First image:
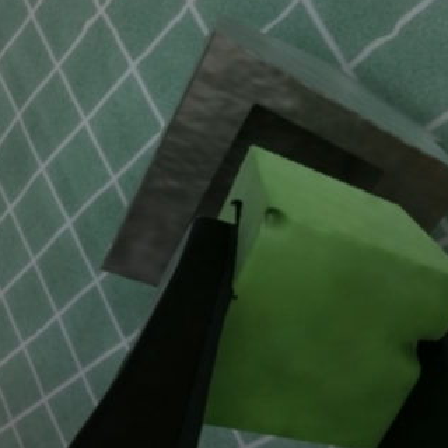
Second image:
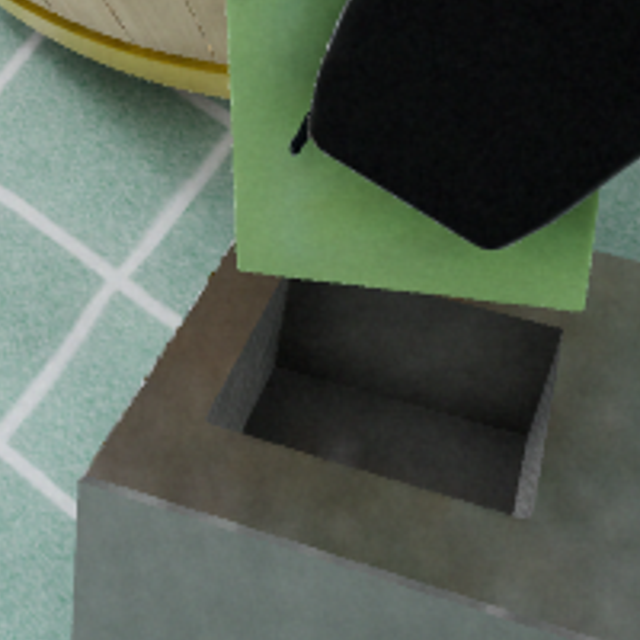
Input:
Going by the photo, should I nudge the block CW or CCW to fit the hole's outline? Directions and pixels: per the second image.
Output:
Nudge it 4° CW.
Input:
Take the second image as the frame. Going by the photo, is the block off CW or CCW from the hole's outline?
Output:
It's off 4° CCW.
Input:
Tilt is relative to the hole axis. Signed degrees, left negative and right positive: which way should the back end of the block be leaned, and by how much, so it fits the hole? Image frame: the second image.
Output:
+9°
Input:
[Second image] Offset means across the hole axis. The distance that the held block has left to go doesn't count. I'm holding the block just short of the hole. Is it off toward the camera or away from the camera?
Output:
It's off toward the camera.
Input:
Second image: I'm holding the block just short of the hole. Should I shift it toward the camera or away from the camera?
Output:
I should shift it away from the camera.
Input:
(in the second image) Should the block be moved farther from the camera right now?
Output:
Yes
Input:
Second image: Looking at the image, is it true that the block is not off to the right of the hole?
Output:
Yes
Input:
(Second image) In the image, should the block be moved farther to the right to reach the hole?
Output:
Yes
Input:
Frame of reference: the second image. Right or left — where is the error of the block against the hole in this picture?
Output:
Left
